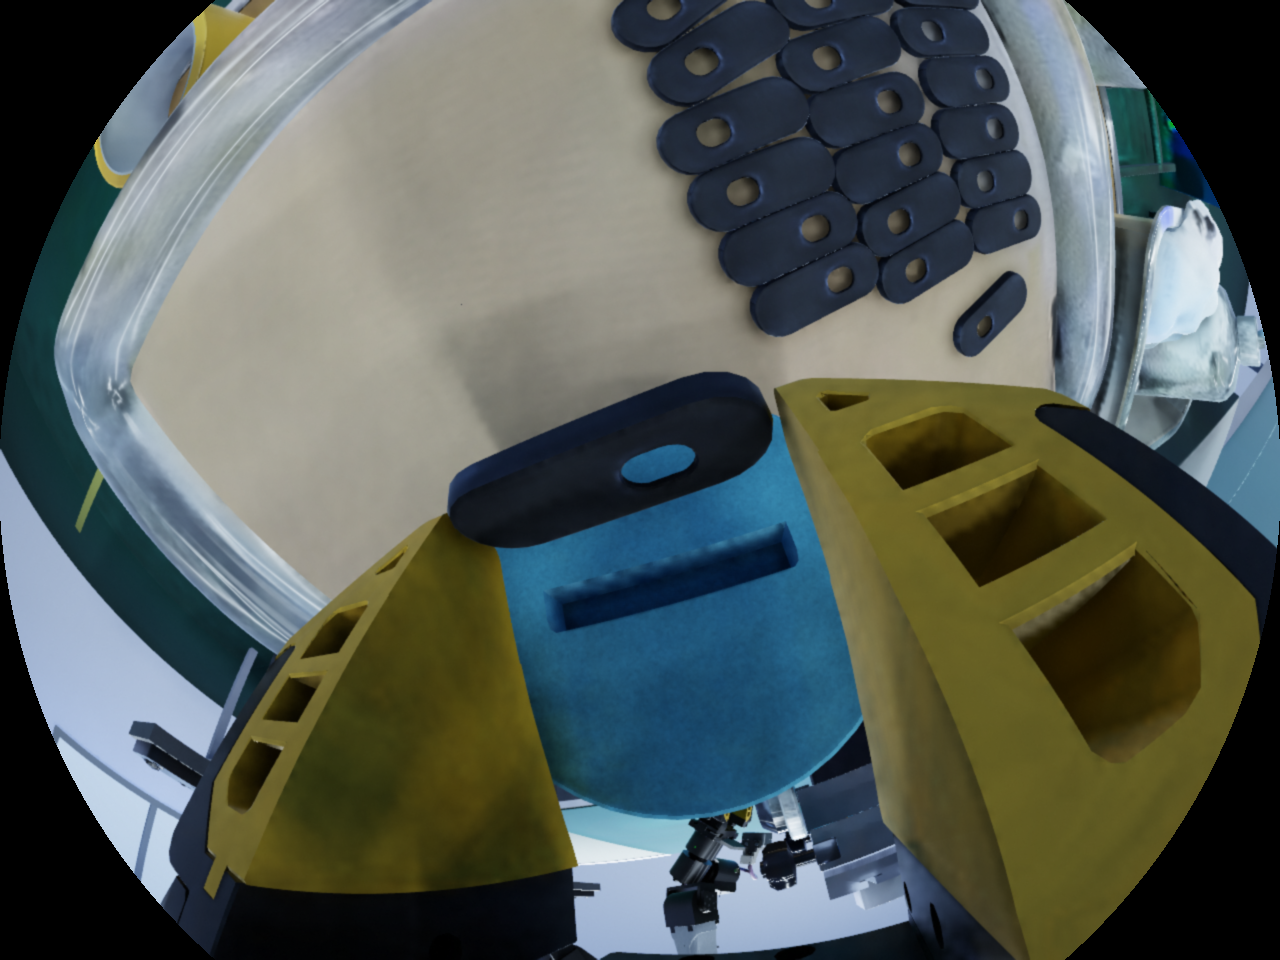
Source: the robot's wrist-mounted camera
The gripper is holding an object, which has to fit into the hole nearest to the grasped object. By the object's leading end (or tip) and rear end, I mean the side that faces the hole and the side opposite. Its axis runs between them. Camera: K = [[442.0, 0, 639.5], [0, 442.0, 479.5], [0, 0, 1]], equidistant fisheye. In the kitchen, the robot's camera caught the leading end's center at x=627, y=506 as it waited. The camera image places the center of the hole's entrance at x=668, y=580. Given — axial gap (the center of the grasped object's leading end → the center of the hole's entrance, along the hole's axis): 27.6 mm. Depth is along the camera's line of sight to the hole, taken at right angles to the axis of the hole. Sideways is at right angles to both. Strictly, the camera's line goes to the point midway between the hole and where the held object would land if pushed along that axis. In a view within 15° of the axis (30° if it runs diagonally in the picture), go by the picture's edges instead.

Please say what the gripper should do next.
Swing the object's rear end 8° right and 4° towards the camera, pivoting on its leading end. Shift the object 4 mm towards the camera. Then guide it straight in.
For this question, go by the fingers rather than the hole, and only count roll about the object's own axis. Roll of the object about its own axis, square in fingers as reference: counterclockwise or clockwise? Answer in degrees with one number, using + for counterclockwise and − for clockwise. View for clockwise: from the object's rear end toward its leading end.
1
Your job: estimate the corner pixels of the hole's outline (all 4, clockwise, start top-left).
x=543, y=590, x=785, y=521, x=802, y=563, x=549, y=634
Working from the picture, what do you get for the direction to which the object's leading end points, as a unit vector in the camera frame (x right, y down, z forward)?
[0.35, 0.49, 0.80]
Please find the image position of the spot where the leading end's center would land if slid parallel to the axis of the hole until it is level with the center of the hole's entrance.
x=657, y=564
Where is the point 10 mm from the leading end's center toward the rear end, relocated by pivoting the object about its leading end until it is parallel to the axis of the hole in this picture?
x=611, y=474
